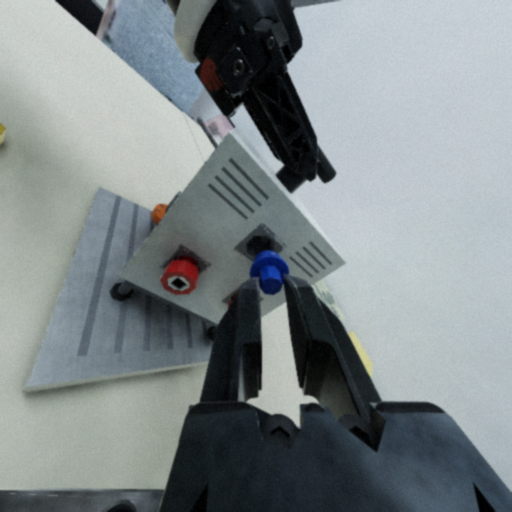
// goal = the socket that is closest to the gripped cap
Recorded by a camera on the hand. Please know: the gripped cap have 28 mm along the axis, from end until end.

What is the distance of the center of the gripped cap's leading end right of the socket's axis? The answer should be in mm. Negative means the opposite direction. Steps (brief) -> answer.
Leading end at [267, 261], socket at [259, 247]
Gap along the axis ≈ 13.4 mm
Pushed straight in, it lands at [265, 250]
Its miss has a component of 5.3 px right
Scale that way ≈ 1.4 px/mm
Offset = 5.3 / 1.4 = 3.8 mm
So: 3.8
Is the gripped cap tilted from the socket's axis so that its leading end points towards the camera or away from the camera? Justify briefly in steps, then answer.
Leading end at [267, 261]
20 mm back along its center line: [270, 278]
If it were straight, that would be at [271, 282]
The difference has a component of 4.3 px towards the camera
At about 1.27 px/mm, that's 4.3 / 1.27 = 3.4 mm
Its tail end leans asin(3.4 / 20) = 10° that way, so its leading end points away from the camera
So: away
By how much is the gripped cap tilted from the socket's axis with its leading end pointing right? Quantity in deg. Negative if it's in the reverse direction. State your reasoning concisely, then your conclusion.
Leading end at [267, 261]
20 mm back along its center line: [270, 278]
If it were straight, that would be at [271, 282]
The difference has a component of 0.5 px left
At about 1.77 px/mm, that's 0.5 / 1.77 = 0.3 mm
Its tail end leans asin(0.3 / 20) = 1° that way, so its leading end points right
So: 1
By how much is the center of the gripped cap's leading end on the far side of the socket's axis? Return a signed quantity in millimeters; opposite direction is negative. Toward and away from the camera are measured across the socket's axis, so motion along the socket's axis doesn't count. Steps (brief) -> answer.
Leading end at [267, 261], socket at [259, 247]
Gap along the axis ≈ 13.4 mm
Pushed straight in, it lands at [265, 250]
Its miss has a component of 3.0 px away from the camera
Scale that way ≈ 1.16 px/mm
Offset = 3.0 / 1.16 = 2.6 mm
So: 2.6
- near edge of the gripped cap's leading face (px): [265, 249]
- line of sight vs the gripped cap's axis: 29°
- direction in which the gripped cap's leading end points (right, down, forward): [-0.02, -0.45, 0.89]
